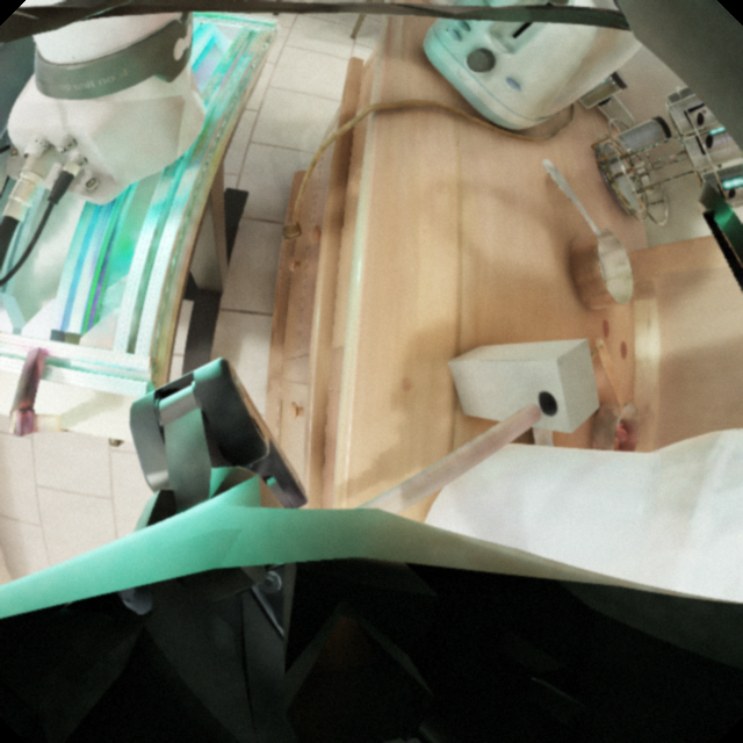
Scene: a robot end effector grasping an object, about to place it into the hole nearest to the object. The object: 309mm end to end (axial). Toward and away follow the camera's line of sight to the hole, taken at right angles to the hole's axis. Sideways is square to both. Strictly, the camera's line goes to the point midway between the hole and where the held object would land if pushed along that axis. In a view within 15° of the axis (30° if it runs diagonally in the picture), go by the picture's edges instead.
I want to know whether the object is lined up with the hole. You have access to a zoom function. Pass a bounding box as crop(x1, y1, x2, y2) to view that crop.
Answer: crop(470, 340, 590, 460)
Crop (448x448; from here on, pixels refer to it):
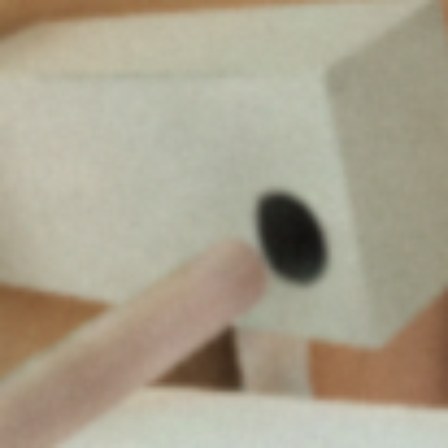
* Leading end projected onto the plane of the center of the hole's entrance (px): (287, 235)
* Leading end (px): (249, 262)
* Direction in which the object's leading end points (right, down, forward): [0.87, -0.42, 0.27]
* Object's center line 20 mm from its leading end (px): (156, 329)
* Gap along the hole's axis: 9.8 mm
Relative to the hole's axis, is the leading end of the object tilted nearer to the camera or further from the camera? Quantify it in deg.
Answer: 6 deg nearer
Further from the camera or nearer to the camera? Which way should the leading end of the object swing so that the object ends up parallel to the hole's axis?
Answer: Further
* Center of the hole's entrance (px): (289, 238)
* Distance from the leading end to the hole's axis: 0.6 mm
